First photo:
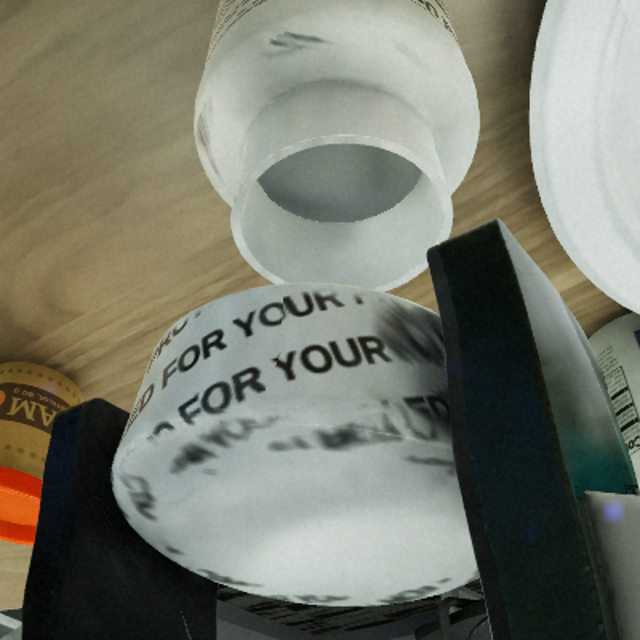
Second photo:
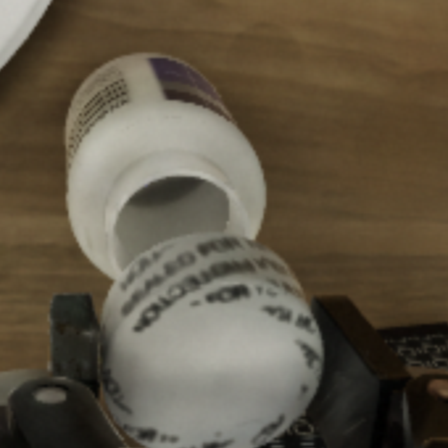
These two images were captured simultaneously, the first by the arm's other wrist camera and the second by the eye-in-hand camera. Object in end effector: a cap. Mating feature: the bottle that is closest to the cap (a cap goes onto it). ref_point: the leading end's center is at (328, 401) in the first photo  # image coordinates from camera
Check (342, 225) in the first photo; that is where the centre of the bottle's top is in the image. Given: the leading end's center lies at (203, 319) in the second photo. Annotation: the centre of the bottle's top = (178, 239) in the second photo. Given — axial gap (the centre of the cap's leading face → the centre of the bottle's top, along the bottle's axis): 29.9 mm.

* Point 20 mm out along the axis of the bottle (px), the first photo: (349, 340)
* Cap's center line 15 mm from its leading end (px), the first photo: (318, 520)
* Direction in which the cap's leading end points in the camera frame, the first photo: [0.06, -0.52, 0.85]
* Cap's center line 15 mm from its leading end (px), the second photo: (216, 370)
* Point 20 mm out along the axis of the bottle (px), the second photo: (191, 280)
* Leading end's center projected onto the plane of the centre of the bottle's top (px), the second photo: (182, 252)
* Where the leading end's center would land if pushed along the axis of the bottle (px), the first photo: (323, 215)
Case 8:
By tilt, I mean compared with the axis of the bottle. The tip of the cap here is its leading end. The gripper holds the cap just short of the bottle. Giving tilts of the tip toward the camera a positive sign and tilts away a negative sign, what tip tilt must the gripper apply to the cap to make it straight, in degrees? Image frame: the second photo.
-7°
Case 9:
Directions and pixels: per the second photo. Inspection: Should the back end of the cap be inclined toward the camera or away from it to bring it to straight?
The back end should be inclined 7° toward the camera.
